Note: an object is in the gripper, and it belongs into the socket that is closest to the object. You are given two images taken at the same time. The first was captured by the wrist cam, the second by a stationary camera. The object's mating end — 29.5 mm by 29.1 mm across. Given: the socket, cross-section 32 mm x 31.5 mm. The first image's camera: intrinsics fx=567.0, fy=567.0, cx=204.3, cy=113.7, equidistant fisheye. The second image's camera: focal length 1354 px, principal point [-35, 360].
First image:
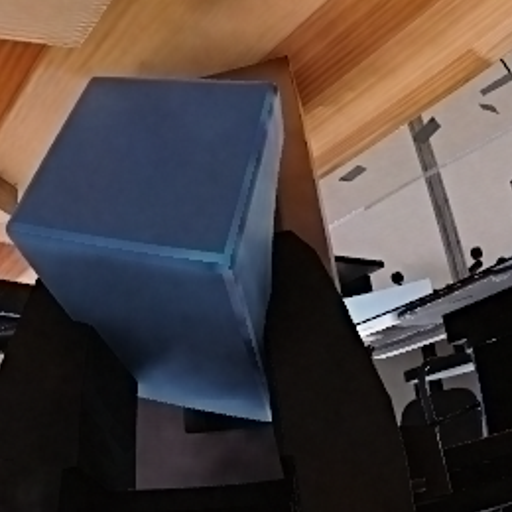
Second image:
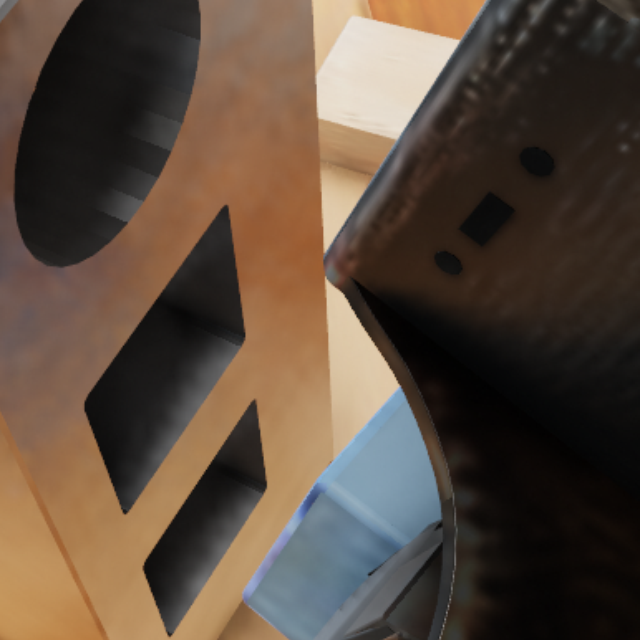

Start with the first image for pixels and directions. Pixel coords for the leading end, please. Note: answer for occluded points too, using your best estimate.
[221, 346]

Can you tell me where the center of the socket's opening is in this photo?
[239, 365]

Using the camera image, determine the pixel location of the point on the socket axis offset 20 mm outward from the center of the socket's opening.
[218, 355]

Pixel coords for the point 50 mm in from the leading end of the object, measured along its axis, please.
[162, 207]

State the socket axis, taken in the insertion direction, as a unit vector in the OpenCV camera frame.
[0.29, 0.51, 0.81]

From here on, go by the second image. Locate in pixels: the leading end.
[340, 467]

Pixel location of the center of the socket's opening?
[173, 367]

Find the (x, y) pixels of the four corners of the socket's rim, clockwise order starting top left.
[227, 200], [247, 338], [124, 518], [82, 403]

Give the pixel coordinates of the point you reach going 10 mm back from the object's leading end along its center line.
[411, 521]

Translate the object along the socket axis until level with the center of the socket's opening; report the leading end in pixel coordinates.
[166, 382]

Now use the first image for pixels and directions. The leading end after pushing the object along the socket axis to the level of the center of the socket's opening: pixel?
[246, 360]

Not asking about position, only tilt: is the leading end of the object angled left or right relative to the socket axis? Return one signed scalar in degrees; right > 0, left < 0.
-6

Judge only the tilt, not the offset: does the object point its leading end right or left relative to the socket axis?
left

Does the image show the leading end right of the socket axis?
yes

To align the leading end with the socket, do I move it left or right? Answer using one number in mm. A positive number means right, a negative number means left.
-2

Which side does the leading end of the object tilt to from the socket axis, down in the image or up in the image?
down

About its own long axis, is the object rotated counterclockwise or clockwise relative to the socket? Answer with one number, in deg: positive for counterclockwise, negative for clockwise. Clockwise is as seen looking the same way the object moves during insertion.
-17

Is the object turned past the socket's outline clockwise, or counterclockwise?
clockwise

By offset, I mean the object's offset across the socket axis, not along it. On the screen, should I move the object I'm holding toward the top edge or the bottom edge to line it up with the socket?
bottom
